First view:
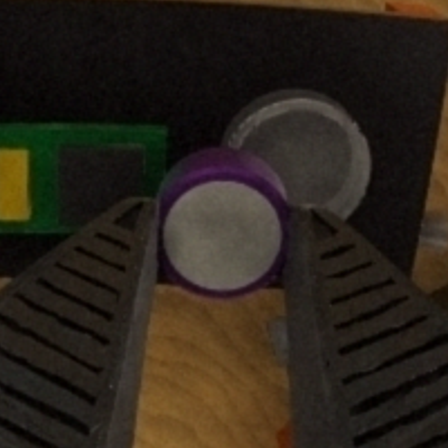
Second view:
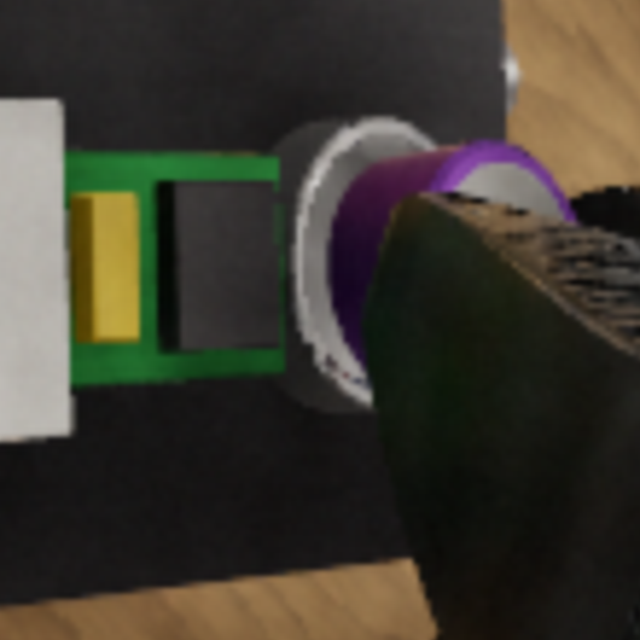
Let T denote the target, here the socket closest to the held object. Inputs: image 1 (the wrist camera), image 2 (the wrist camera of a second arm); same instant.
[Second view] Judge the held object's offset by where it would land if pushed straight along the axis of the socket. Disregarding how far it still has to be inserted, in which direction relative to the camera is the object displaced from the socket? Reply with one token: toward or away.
toward
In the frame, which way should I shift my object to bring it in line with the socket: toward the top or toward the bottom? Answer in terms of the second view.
top
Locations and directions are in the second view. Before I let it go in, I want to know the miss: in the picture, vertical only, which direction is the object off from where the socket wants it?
Down
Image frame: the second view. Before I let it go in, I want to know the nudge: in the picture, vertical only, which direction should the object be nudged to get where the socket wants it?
Up
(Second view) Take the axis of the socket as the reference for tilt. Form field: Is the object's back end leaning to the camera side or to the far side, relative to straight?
The back end leans 4° to the camera side.
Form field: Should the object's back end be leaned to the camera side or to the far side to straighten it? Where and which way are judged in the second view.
The back end should be leaned 4° to the far side.
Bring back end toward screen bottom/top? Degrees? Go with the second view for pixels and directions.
Toward screen bottom, 5°
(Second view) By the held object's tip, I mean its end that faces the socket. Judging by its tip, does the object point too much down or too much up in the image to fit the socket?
down
